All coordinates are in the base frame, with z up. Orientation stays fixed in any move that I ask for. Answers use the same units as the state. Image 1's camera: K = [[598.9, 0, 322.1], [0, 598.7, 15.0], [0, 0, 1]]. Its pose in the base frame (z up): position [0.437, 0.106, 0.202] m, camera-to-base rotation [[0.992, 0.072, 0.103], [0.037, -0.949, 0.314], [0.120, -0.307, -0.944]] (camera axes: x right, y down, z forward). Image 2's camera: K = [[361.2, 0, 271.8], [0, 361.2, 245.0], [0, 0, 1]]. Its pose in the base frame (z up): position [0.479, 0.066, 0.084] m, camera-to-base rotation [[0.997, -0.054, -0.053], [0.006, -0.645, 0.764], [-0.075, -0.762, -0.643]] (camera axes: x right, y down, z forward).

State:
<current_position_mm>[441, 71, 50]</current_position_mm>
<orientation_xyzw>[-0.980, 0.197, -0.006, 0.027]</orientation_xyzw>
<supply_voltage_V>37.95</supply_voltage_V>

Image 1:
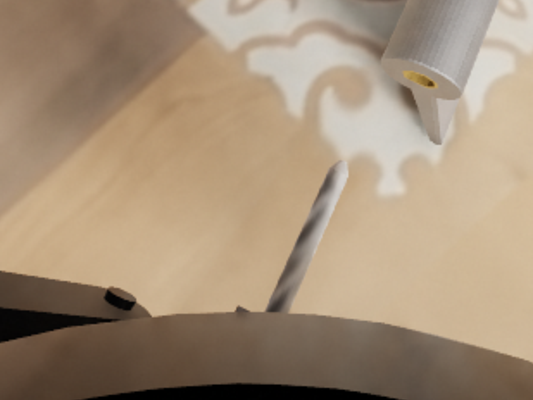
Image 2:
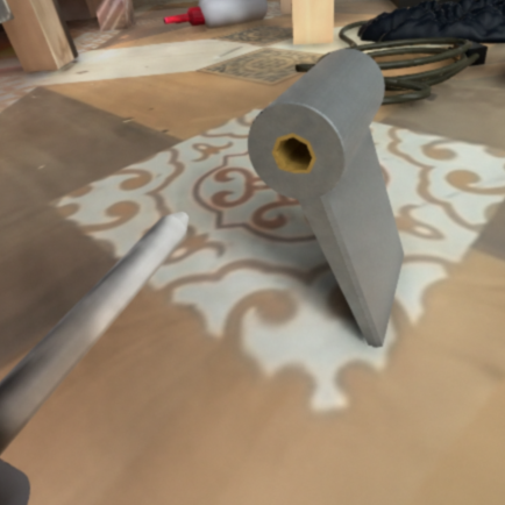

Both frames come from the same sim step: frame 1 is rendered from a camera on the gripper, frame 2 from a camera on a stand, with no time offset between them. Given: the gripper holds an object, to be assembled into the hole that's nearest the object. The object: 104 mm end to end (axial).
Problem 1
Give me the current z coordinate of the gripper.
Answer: 50 mm
